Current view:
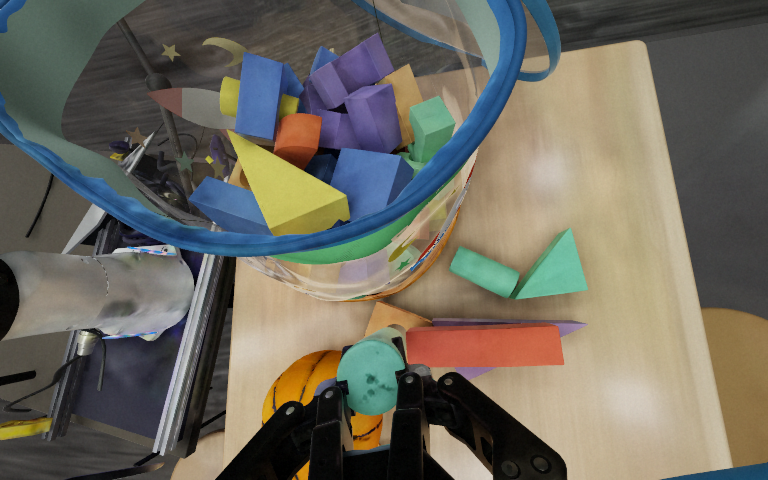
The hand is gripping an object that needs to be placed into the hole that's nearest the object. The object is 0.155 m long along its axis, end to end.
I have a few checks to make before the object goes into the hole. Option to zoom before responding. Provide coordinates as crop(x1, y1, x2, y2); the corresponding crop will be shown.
crop(340, 290, 460, 410)
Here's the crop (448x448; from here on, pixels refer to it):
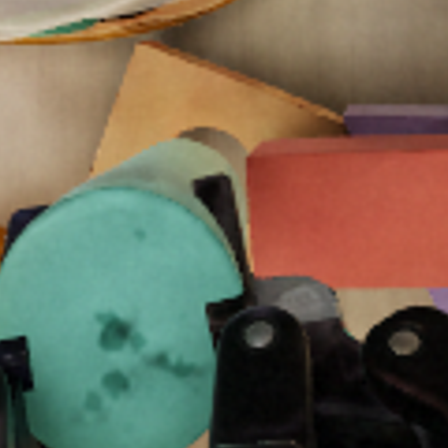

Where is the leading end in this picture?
(180, 207)

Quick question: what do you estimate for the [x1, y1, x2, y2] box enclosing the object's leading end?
[114, 139, 246, 278]

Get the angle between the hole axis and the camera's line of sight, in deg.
13

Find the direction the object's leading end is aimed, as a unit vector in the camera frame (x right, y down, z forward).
[0.08, 0.25, 0.96]

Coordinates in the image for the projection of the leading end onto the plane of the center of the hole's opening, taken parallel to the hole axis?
(215, 173)

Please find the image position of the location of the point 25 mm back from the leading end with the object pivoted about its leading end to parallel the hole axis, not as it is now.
(161, 225)

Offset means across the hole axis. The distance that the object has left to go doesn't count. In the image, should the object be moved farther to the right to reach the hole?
No

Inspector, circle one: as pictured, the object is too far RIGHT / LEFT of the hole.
Right

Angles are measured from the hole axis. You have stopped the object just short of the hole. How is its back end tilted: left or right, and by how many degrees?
Right, 7°

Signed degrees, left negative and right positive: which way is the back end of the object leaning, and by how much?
+7°

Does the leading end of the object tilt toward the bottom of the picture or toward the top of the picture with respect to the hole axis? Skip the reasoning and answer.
down

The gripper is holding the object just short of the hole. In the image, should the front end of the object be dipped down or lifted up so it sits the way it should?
up
